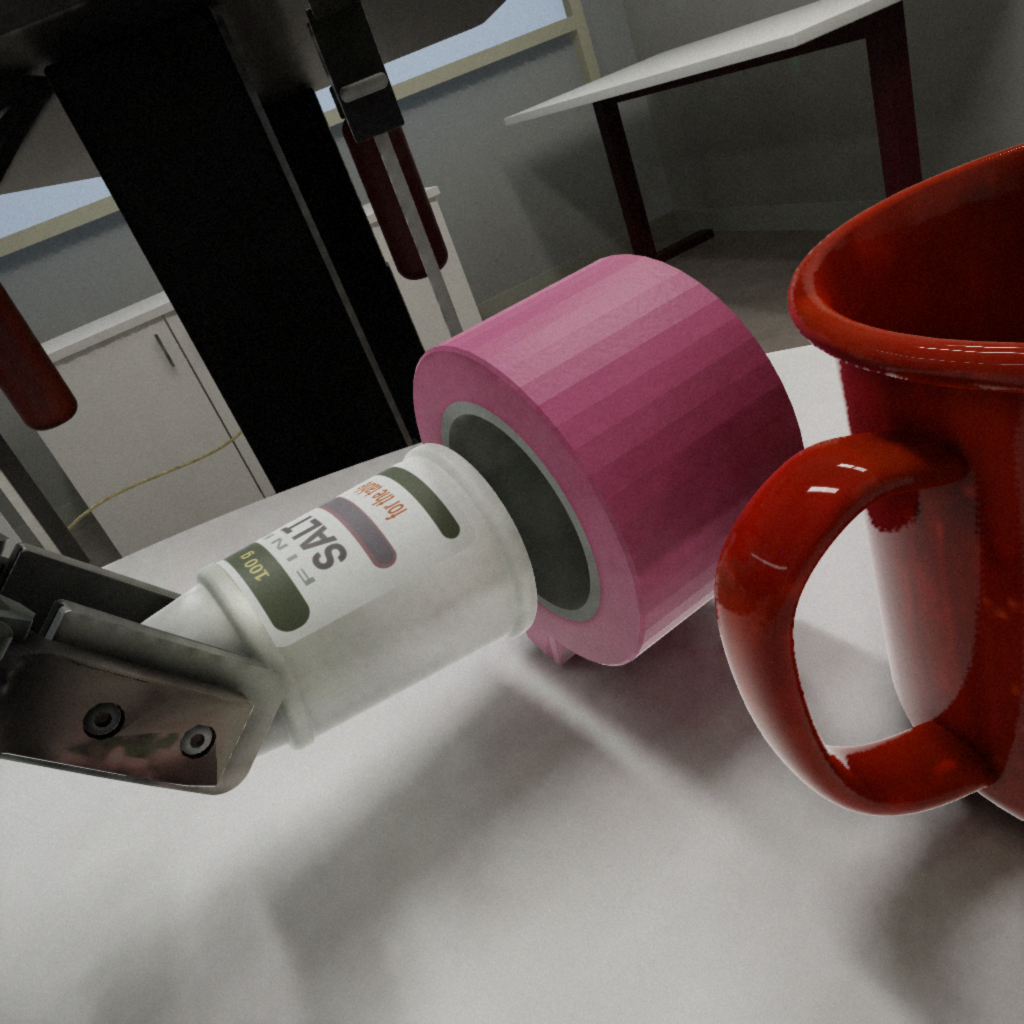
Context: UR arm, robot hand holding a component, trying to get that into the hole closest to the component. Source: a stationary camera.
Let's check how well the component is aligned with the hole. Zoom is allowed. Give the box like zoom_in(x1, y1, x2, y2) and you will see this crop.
zoom_in(180, 350, 640, 810)
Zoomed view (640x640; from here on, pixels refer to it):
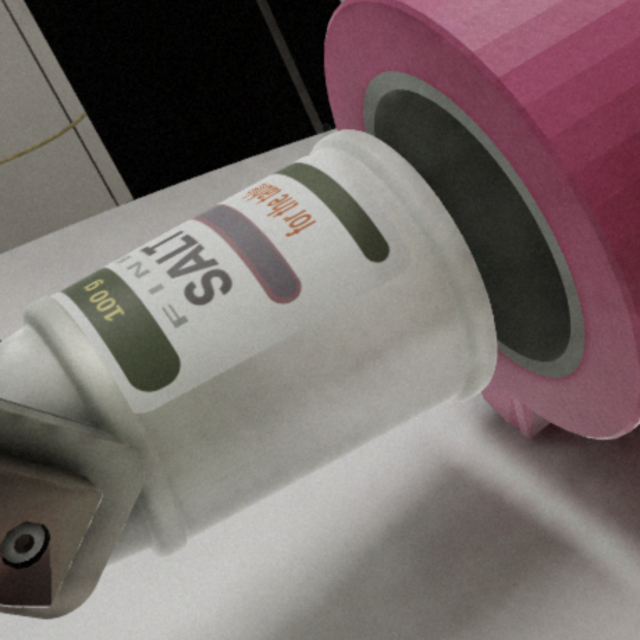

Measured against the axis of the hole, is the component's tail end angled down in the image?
No

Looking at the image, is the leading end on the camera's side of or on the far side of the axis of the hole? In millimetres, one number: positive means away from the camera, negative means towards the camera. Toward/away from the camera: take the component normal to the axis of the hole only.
10.8

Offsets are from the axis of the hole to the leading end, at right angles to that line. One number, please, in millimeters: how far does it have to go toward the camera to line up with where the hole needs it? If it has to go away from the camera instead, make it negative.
+10.8 mm

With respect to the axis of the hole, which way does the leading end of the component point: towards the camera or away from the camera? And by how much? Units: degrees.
Away, 4°

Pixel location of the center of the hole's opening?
[466, 229]

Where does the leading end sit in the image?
[409, 261]

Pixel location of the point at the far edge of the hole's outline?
[424, 256]

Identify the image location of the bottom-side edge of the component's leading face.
[483, 389]

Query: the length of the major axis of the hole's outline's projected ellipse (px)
316 px

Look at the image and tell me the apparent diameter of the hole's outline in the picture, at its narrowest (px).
113 px

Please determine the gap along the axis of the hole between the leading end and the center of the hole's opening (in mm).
6.5 mm

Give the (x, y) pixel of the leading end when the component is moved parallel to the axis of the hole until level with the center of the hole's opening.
[442, 239]
